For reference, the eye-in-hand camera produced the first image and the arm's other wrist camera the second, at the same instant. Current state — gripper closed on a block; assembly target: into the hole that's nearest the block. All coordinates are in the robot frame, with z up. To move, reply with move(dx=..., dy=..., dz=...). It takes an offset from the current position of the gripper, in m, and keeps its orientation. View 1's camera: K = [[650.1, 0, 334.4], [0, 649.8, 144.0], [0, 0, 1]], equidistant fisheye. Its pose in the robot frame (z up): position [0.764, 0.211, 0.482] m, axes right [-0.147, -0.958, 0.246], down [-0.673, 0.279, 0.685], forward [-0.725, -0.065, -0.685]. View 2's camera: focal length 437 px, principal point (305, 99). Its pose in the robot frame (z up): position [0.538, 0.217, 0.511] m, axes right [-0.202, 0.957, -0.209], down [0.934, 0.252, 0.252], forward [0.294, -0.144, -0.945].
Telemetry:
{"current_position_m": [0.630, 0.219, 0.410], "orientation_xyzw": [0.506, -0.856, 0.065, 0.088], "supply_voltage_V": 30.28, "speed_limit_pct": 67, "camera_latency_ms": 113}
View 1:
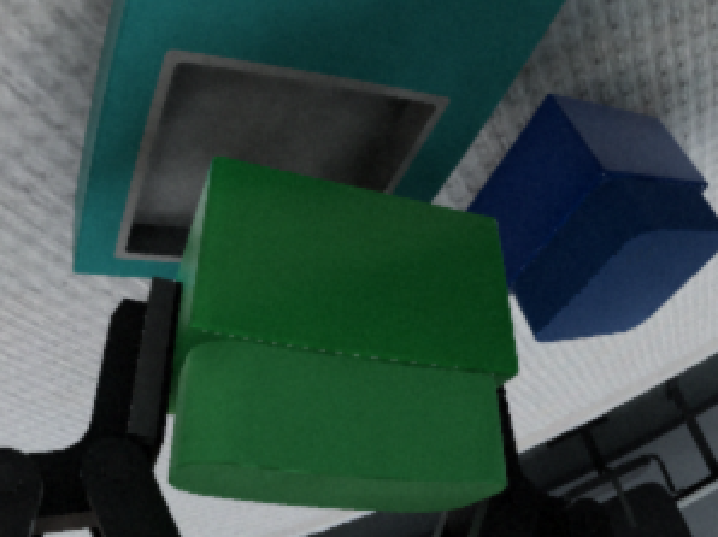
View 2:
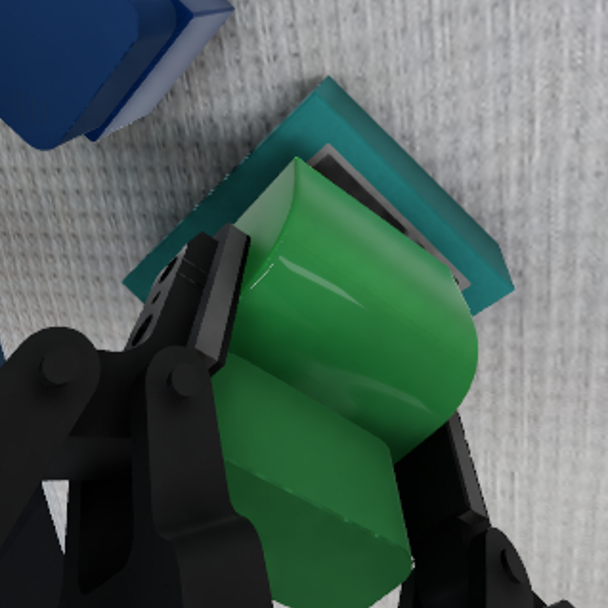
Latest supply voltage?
30.28 V
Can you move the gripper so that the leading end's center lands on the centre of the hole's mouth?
move(dx=0.009, dy=0.005, dz=-0.022)
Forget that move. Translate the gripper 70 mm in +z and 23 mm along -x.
move(dx=-0.023, dy=0.000, dz=0.070)
